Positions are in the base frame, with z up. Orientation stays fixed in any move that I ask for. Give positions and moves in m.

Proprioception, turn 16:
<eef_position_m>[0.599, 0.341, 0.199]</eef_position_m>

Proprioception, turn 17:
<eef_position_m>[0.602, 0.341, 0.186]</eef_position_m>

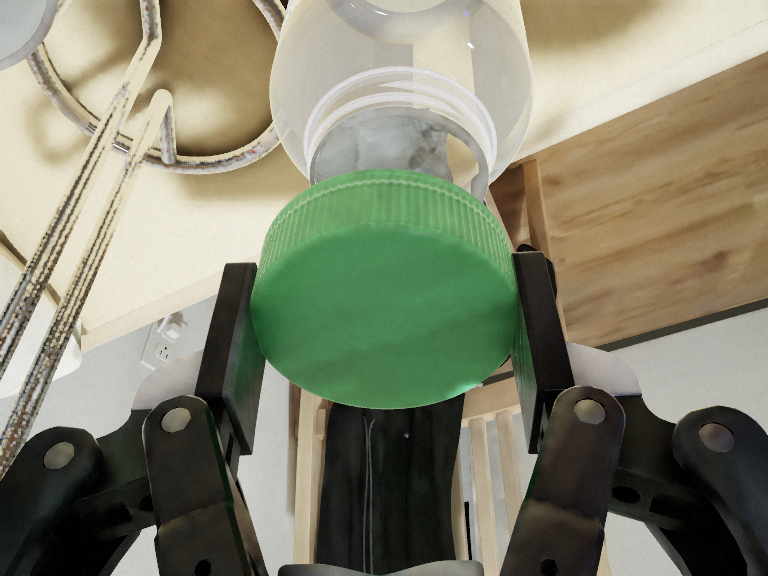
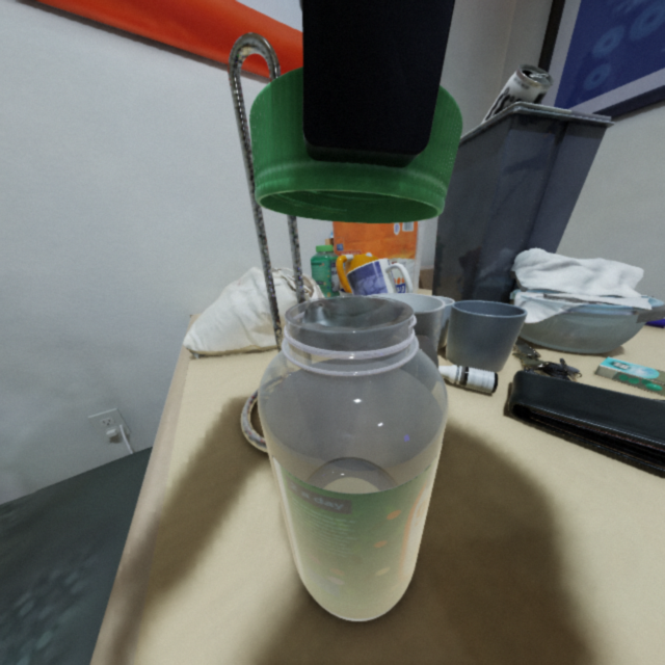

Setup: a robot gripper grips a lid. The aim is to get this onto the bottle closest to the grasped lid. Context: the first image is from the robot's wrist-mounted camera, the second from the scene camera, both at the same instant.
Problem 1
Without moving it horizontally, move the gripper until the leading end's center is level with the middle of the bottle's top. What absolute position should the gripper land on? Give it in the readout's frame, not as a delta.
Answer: [0.602, 0.341, 0.153]
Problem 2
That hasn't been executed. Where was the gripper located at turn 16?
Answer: [0.599, 0.341, 0.199]
